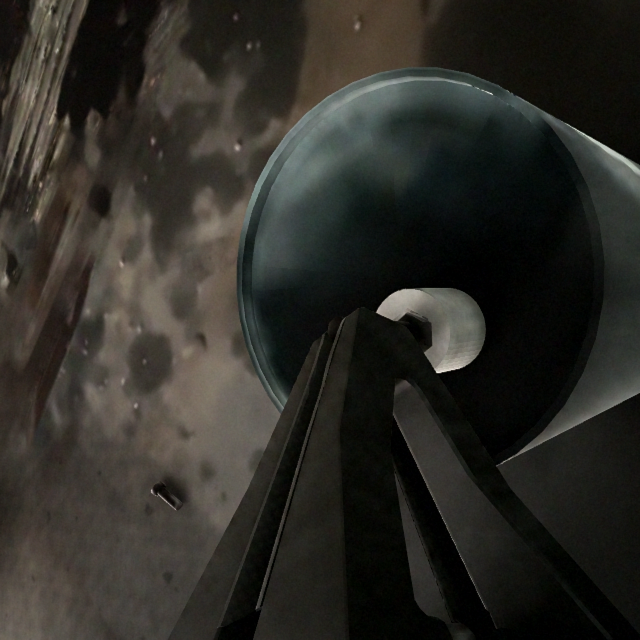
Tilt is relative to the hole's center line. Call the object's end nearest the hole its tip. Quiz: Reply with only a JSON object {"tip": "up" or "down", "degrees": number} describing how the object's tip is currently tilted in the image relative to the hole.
{"tip": "down", "degrees": 5.6}

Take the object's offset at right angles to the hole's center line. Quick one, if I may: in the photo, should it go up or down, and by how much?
Up, 1 mm

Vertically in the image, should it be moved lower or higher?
Higher

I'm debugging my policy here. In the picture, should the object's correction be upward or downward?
Upward

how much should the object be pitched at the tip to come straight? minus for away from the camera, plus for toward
-9.7°

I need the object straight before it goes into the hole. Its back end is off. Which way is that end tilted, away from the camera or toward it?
Away from the camera.

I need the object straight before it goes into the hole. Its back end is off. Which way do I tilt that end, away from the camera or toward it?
Toward the camera.

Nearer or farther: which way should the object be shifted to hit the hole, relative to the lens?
Farther
